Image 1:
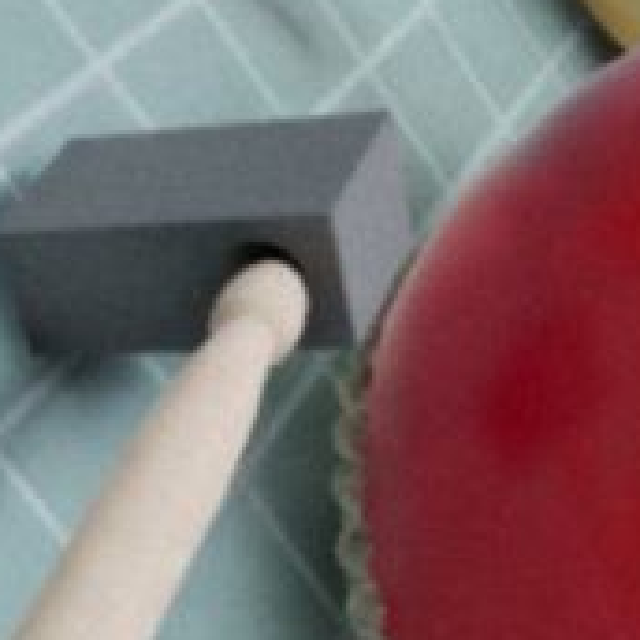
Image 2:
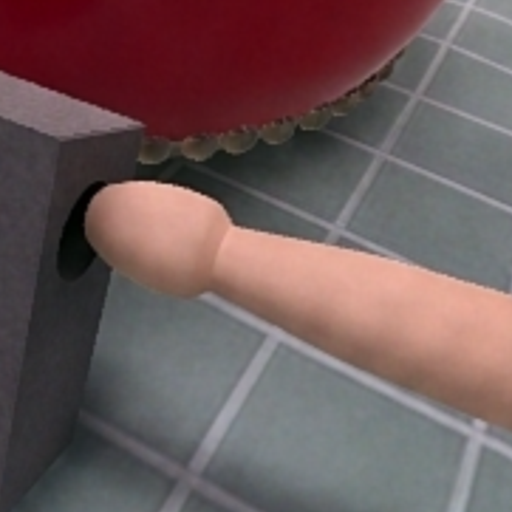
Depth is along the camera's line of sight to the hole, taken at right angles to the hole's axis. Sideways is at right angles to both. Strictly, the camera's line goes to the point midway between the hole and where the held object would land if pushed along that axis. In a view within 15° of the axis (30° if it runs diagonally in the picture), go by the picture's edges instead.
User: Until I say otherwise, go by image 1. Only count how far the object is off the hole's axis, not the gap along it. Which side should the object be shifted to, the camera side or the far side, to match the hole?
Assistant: The far side, 2.4 mm.

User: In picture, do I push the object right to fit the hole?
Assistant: No
